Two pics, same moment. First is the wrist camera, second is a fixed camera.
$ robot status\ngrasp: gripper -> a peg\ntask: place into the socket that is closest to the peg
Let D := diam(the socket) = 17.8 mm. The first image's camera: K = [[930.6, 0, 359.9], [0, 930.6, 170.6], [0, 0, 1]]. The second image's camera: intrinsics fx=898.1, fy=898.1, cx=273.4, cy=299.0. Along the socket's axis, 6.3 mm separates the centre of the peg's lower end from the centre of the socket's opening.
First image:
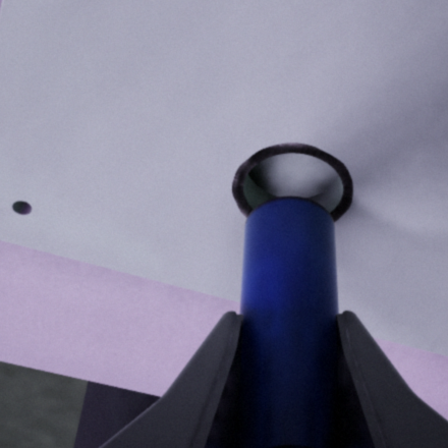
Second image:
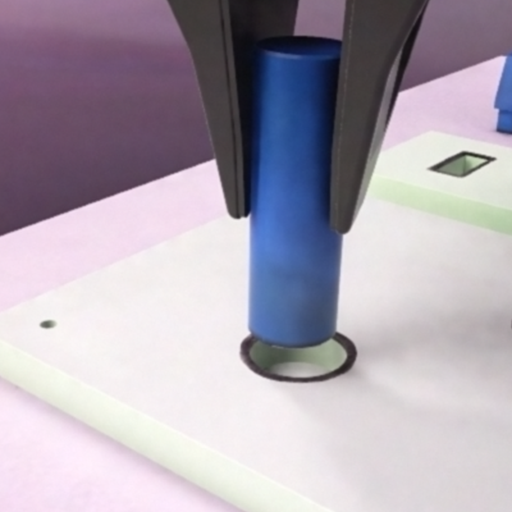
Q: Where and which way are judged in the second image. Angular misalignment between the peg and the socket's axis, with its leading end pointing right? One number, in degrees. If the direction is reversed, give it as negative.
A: -1

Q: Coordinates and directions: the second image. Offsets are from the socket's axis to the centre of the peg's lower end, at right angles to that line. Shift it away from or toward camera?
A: Away

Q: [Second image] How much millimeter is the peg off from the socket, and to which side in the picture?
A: 1 mm to the left

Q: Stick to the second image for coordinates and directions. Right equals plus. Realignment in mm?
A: 1 mm

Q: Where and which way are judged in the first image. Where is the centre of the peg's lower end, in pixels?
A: [289, 227]

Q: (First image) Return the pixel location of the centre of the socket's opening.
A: [293, 191]

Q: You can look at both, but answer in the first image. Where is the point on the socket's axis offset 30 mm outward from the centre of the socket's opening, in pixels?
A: [290, 320]

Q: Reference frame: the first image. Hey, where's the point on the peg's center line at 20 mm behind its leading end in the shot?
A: [289, 313]

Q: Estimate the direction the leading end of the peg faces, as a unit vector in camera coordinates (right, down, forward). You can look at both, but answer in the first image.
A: [-0.05, -0.65, 0.76]

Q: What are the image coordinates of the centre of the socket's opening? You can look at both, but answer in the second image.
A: [298, 351]

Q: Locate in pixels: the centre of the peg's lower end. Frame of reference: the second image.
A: [292, 328]

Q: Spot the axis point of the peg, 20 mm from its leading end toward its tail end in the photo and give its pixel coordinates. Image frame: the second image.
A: [296, 225]

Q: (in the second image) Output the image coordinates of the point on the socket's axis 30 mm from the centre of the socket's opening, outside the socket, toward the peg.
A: [302, 199]

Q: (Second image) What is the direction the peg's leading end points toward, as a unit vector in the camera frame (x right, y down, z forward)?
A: [-0.03, 0.89, 0.45]

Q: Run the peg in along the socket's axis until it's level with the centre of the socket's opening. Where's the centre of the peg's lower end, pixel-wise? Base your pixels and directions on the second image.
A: [291, 358]

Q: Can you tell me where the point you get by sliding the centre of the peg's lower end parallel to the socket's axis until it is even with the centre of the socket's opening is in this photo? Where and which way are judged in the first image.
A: [290, 203]
